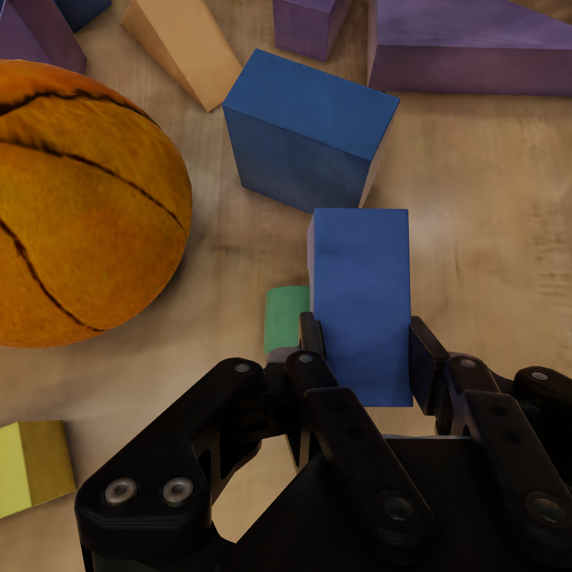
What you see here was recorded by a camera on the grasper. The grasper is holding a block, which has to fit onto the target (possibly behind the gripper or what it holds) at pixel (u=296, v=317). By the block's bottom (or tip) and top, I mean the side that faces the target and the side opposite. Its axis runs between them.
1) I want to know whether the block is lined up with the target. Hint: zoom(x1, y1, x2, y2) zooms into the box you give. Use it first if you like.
zoom(220, 190, 470, 440)
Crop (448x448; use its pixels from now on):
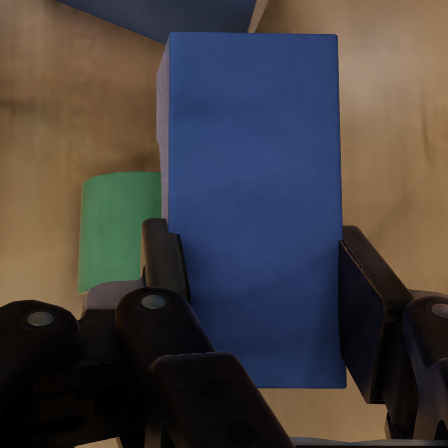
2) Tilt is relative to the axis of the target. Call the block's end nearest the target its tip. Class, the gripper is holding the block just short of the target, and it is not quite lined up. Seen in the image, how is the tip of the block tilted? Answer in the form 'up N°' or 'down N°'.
up 11°
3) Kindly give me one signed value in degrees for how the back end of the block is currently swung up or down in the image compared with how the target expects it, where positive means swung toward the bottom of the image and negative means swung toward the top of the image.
+11°
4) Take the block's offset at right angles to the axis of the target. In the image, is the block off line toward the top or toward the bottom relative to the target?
Toward the bottom
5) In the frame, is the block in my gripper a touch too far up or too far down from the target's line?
down
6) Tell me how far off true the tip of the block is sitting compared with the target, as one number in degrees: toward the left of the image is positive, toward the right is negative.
3°
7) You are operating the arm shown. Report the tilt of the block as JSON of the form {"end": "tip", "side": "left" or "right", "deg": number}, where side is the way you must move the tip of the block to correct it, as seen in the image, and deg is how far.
{"end": "tip", "side": "right", "deg": 3}
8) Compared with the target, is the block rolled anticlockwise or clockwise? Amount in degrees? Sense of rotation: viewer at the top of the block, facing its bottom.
0°
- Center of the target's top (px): (136, 228)
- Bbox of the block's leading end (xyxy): [155, 73, 298, 361]
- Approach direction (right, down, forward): [0.03, 0.29, 0.96]
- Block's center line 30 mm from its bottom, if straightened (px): (240, 183)
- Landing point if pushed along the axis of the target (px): (216, 234)
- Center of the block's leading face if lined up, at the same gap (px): (135, 207)
